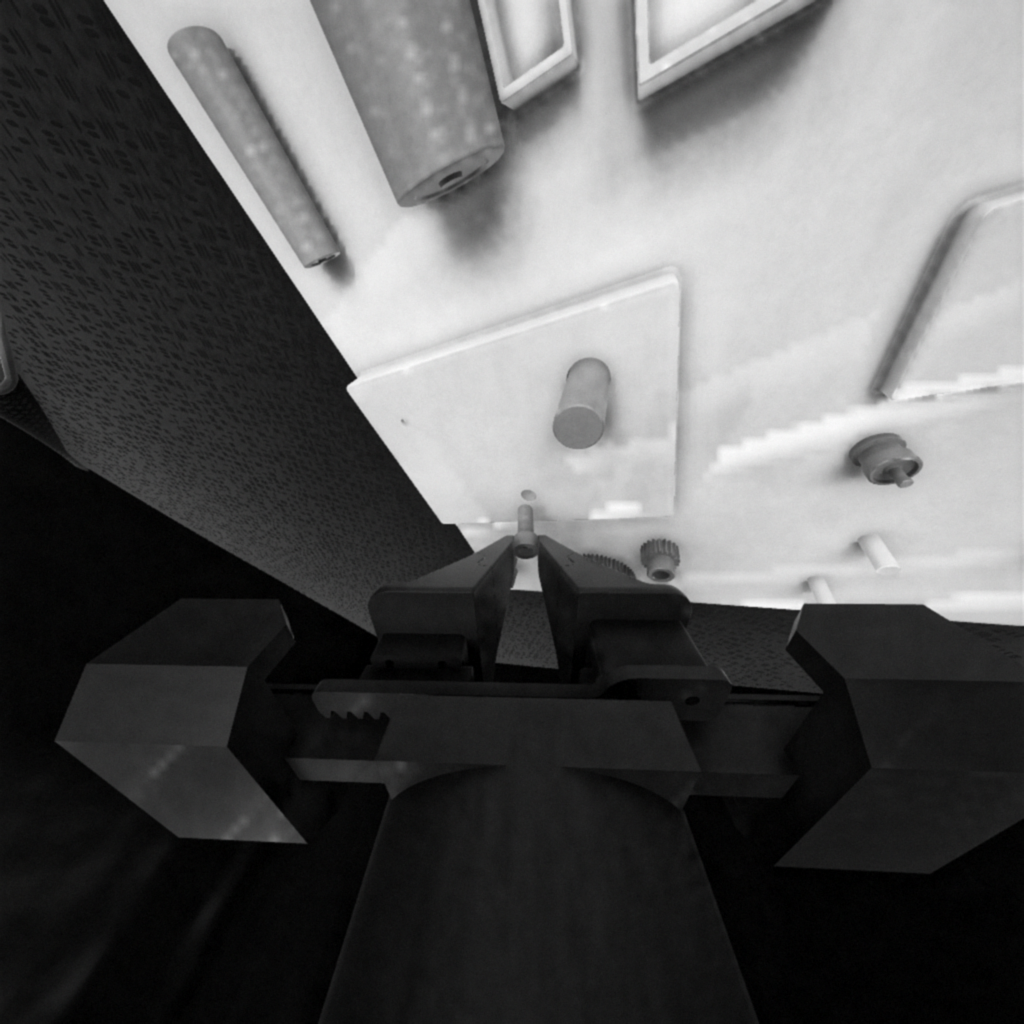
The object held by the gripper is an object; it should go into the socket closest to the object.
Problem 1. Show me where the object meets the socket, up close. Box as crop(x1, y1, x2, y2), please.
crop(480, 460, 580, 560)
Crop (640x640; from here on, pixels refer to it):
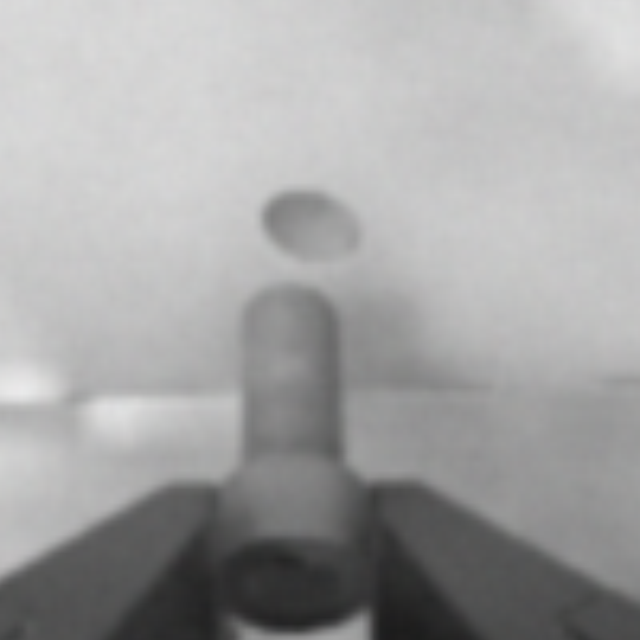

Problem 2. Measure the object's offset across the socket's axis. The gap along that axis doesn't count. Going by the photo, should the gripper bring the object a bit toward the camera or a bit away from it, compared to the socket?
A bit away from the camera, 2.2 mm.

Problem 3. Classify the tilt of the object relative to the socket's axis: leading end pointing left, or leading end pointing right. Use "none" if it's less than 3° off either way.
left

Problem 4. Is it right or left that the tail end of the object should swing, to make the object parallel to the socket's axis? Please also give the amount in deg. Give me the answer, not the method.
left, 14°

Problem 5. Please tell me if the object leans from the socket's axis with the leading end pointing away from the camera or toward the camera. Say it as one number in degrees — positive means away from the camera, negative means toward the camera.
+4

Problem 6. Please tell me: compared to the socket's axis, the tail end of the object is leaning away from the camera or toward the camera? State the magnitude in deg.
toward, 4°
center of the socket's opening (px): (311, 228)
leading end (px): (289, 317)
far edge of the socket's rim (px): (300, 261)
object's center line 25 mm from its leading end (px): (293, 552)
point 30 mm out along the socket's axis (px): (227, 483)
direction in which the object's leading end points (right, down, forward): [0.02, -0.73, 0.69]
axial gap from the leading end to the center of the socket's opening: 12.9 mm
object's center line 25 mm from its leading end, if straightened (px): (214, 548)
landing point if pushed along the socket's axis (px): (323, 214)
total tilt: 14°
